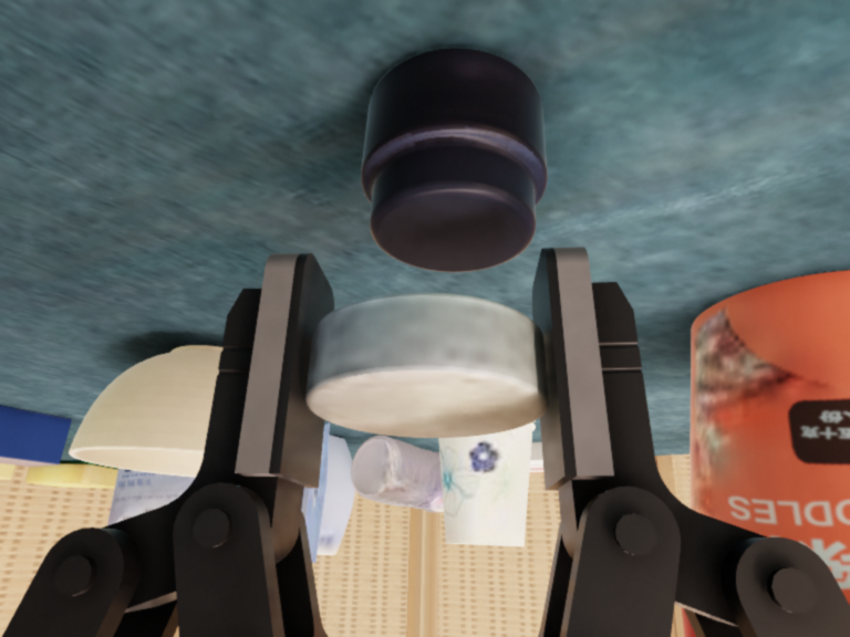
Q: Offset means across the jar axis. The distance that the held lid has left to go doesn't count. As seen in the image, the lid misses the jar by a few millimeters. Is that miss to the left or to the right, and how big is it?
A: To the left, 3.8 mm
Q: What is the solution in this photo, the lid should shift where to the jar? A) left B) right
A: B
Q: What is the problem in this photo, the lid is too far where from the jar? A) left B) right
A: A
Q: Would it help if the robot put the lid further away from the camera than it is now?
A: Yes
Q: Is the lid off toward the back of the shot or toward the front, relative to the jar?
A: Toward the front
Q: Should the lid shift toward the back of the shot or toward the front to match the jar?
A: Toward the back
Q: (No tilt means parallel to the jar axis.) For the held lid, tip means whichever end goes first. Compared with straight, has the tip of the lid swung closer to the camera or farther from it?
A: farther
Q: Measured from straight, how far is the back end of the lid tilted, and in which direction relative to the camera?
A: 3°, toward the camera
